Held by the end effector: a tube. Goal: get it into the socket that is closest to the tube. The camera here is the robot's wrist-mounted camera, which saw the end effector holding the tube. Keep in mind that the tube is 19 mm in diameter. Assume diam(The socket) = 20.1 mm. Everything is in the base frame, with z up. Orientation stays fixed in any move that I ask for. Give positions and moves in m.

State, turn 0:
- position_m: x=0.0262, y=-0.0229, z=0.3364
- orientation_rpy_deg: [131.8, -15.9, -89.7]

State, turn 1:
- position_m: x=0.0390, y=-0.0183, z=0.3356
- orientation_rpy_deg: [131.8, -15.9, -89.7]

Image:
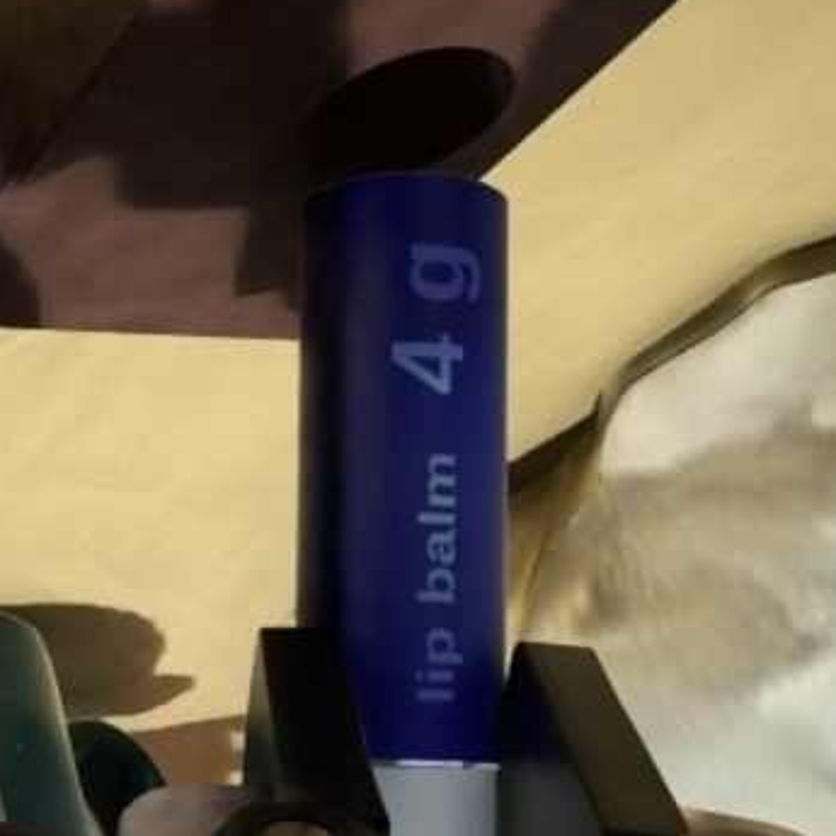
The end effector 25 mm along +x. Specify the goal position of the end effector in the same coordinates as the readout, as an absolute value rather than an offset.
x=0.0640, y=-0.0183, z=0.3356

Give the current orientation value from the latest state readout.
[131.8, -15.9, -89.7]

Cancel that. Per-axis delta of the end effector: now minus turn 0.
x=0.0128, y=0.0046, z=-0.0008
